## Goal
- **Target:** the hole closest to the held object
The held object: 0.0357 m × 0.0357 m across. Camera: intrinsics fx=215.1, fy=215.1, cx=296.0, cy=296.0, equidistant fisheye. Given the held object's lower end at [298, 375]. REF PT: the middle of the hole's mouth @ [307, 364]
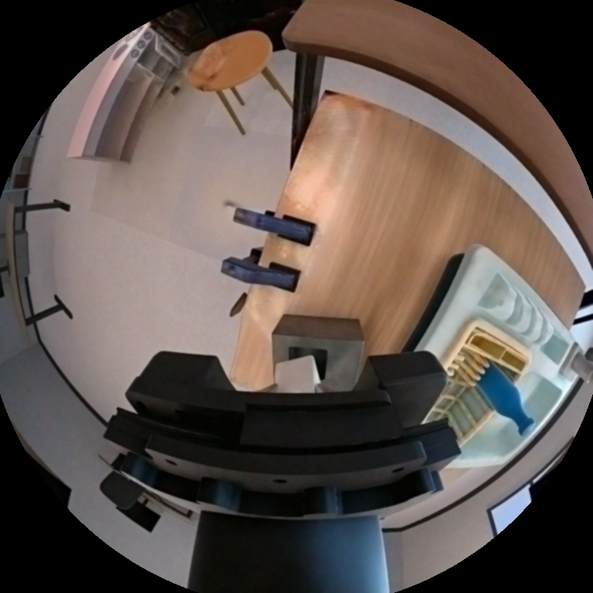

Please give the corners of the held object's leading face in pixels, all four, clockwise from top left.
[275, 363], [313, 354], [321, 387], [285, 395]

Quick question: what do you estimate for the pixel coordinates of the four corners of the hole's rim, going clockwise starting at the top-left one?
[288, 346], [327, 349], [324, 380], [288, 376]

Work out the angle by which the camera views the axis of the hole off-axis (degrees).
35

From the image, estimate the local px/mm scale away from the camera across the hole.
0.8

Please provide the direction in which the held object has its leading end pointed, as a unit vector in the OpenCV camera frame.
[0.00, -0.08, 1.00]

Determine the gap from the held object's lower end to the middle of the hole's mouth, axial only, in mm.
16

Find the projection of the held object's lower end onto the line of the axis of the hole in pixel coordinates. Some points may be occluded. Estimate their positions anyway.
[305, 374]

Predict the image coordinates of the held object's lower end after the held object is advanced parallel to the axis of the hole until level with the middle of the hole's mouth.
[301, 366]

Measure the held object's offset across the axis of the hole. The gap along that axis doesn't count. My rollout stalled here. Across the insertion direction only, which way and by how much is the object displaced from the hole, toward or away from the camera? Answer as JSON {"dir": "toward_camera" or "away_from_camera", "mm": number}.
{"dir": "away_from_camera", "mm": 4}

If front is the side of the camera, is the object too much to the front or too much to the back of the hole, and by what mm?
Too much to the back, 4 mm.

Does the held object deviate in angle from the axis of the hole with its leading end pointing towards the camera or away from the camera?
Away

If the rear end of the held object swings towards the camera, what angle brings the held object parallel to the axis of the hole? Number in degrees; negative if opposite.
-14

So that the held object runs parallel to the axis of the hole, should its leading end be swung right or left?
Right

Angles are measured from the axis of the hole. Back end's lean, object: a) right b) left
a

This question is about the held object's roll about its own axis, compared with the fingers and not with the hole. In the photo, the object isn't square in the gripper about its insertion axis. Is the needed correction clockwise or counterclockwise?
Clockwise

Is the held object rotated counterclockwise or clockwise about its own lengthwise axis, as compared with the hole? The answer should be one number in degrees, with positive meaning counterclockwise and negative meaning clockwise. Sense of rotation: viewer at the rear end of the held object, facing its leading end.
17

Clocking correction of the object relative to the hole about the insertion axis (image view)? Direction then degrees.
CW 17 deg

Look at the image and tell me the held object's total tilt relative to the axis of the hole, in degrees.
16
